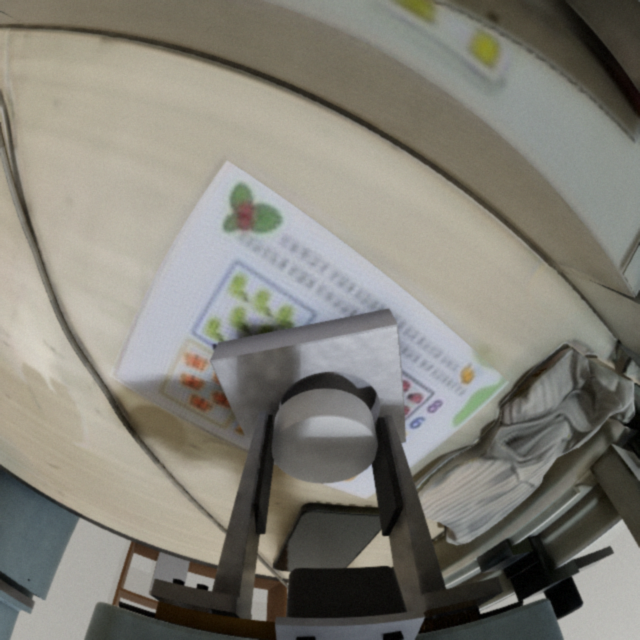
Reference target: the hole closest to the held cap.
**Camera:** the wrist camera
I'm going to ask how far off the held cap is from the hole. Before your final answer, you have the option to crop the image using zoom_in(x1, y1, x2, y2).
zoom_in(210, 300, 410, 500)
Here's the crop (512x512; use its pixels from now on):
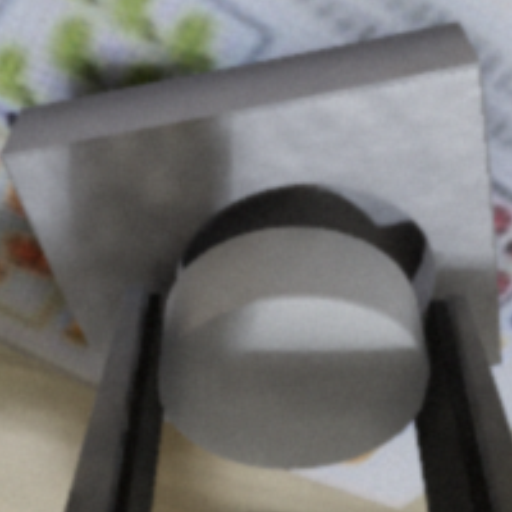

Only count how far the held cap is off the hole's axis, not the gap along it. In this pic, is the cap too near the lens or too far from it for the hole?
Too far

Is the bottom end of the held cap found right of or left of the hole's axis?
left

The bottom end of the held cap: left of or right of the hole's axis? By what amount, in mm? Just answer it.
left, 3.8 mm

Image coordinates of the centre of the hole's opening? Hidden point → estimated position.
[306, 288]

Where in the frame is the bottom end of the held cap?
[291, 324]

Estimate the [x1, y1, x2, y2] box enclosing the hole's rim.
[176, 183, 434, 373]

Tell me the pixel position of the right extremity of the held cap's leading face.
[416, 313]

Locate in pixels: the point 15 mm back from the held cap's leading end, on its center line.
[294, 377]

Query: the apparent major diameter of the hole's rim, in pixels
260 px

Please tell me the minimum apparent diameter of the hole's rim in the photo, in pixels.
188 px

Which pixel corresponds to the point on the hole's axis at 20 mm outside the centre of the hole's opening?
[313, 358]

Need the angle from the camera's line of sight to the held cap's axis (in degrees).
45.1 deg

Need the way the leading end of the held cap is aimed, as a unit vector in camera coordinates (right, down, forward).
[-0.02, -0.44, 0.90]

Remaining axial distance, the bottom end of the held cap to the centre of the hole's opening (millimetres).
5.4 mm

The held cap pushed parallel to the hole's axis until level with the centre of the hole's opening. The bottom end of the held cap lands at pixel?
[290, 306]

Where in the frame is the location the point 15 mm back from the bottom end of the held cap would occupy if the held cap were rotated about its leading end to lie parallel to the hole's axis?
[295, 377]
